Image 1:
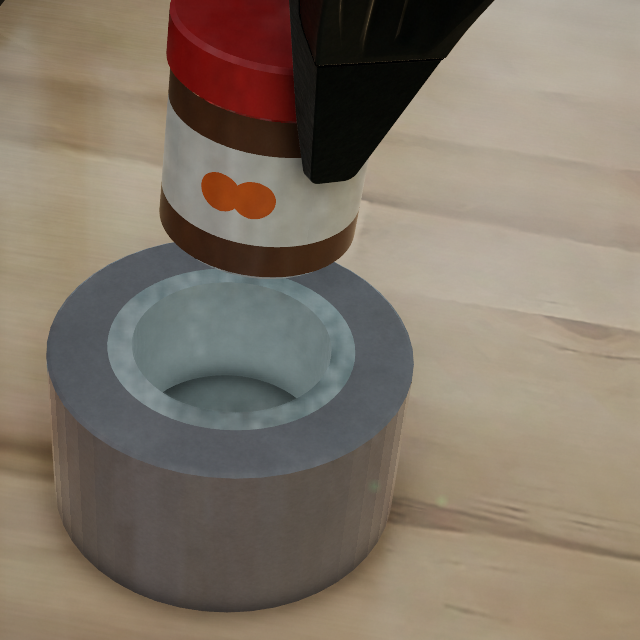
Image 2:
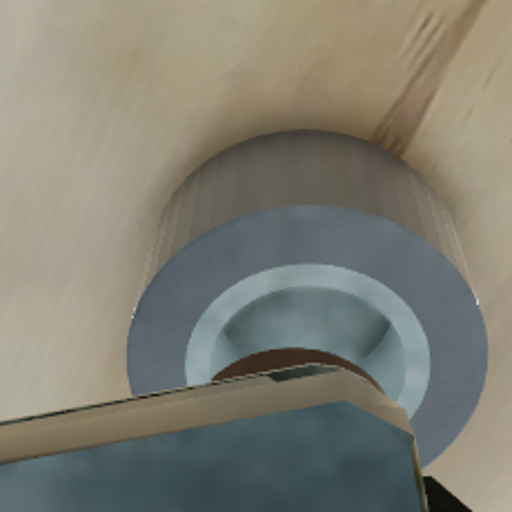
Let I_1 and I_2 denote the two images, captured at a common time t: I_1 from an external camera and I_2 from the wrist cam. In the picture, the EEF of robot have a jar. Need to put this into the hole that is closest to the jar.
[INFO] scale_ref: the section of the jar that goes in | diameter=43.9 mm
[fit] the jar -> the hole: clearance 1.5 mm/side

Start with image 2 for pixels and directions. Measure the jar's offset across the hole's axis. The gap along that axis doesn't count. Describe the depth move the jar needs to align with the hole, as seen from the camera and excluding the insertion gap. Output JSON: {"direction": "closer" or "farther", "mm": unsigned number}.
{"direction": "farther", "mm": 6}

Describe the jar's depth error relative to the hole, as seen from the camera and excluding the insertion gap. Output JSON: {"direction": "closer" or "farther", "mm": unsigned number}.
{"direction": "closer", "mm": 6}

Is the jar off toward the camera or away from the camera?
toward the camera

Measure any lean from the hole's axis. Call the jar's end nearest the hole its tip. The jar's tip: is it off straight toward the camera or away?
Away, by 3°.

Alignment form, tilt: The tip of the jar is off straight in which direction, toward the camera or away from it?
The tip is off straight by 3° away from the camera.

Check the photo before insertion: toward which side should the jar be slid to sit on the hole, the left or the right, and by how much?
The right, 4 mm
